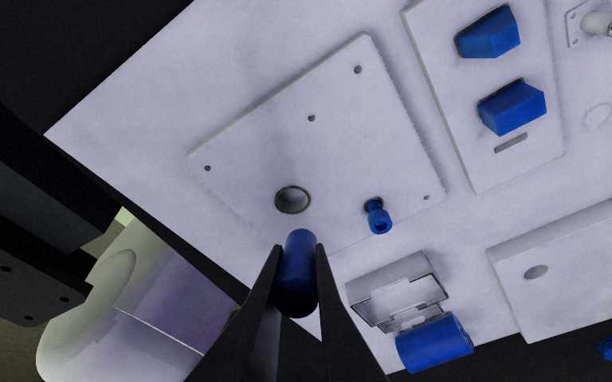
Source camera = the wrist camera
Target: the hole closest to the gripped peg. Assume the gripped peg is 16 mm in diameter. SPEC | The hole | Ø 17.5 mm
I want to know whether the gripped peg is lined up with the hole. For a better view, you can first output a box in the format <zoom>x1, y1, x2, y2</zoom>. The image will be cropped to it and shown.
<zoom>210, 150, 430, 370</zoom>
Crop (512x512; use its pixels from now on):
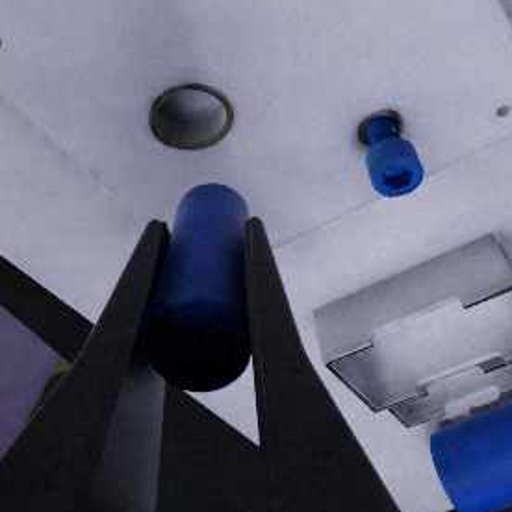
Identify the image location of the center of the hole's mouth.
(191, 118)
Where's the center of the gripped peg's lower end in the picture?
(212, 217)
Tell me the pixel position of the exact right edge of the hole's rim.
(226, 116)
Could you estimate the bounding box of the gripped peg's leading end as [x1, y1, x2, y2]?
[176, 182, 249, 251]
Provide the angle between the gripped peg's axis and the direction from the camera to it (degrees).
23 degrees
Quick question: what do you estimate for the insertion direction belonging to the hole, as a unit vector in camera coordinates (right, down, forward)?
[-0.06, -0.60, 0.80]
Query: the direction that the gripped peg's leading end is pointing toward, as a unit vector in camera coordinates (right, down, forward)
[0.03, -0.23, 0.97]
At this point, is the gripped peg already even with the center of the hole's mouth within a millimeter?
No
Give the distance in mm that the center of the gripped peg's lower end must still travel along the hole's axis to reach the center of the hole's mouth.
33.2 mm
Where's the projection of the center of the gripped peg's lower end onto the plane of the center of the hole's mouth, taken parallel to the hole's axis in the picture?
(206, 121)
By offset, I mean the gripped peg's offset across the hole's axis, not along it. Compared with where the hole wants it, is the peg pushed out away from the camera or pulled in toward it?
Pushed out
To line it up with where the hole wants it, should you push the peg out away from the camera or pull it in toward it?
Pull in
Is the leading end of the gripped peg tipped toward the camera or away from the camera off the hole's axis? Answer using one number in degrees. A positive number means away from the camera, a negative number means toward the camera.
+24
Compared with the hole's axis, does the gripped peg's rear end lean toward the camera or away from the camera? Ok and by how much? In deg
Toward, 24 degrees
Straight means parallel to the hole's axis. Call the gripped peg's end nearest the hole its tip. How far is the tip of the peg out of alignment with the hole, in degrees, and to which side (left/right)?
4 degrees, right
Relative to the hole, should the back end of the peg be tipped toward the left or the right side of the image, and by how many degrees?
Toward the right side, 4 degrees
